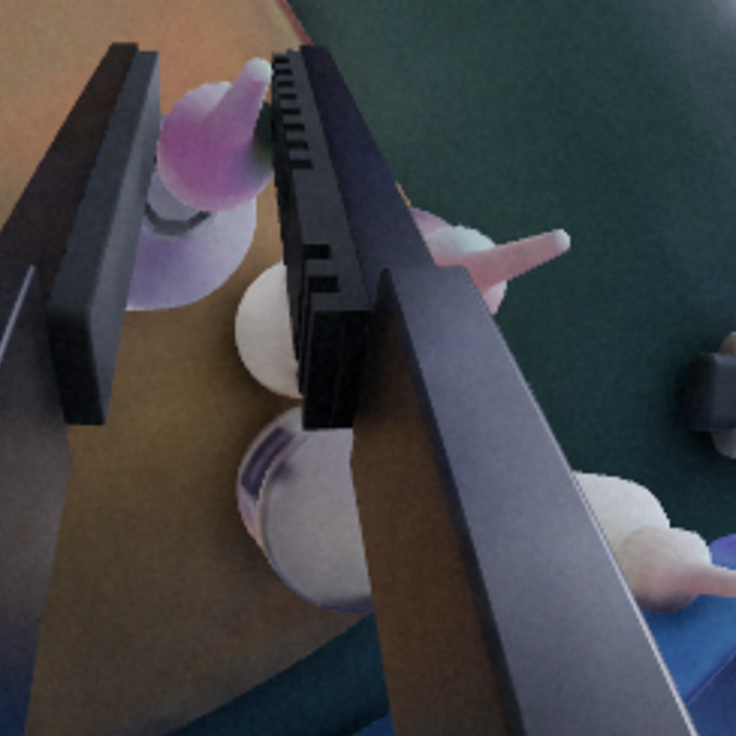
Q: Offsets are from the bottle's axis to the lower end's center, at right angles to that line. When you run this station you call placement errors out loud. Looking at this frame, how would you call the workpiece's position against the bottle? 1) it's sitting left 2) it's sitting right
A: 2
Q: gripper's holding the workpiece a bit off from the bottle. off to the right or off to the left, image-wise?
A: to the right
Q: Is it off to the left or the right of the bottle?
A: right
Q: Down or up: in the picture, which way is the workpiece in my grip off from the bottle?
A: up
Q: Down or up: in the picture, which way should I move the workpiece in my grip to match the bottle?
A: down
